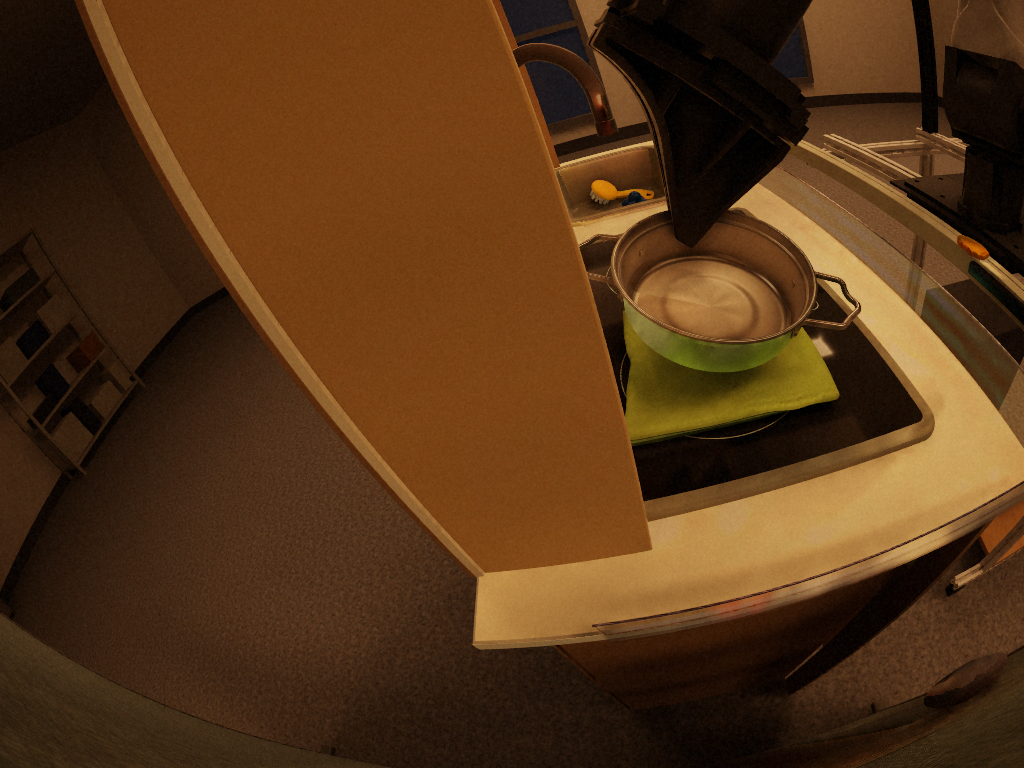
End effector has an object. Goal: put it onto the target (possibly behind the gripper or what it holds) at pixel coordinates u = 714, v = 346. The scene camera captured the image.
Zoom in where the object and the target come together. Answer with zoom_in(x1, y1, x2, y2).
zoom_in(490, 200, 880, 590)
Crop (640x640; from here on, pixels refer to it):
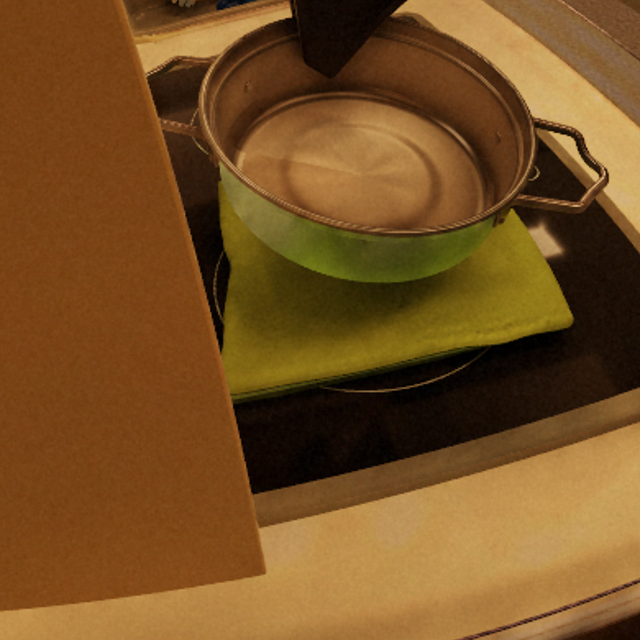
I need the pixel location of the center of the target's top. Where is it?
(367, 239)
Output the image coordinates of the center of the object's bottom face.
(360, 177)
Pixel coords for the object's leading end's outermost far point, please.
(355, 95)
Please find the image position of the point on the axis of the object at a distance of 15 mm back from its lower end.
(365, 141)
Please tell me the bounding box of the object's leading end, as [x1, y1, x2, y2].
[228, 95, 489, 285]
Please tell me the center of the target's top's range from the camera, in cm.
24.7 cm
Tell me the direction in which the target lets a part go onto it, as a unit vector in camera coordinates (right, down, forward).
[0.33, 0.71, 0.62]
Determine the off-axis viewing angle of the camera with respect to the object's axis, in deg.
47
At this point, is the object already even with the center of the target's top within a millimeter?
No
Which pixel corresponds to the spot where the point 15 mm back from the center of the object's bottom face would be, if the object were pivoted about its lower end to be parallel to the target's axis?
(356, 136)
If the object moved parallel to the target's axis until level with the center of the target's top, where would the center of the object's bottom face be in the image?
(365, 236)
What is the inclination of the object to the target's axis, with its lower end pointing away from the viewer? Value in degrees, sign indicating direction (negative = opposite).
9
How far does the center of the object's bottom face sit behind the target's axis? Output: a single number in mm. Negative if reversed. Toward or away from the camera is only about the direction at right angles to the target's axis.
1.4
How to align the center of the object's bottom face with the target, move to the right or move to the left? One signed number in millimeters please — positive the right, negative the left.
0.7
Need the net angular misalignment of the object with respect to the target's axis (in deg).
13
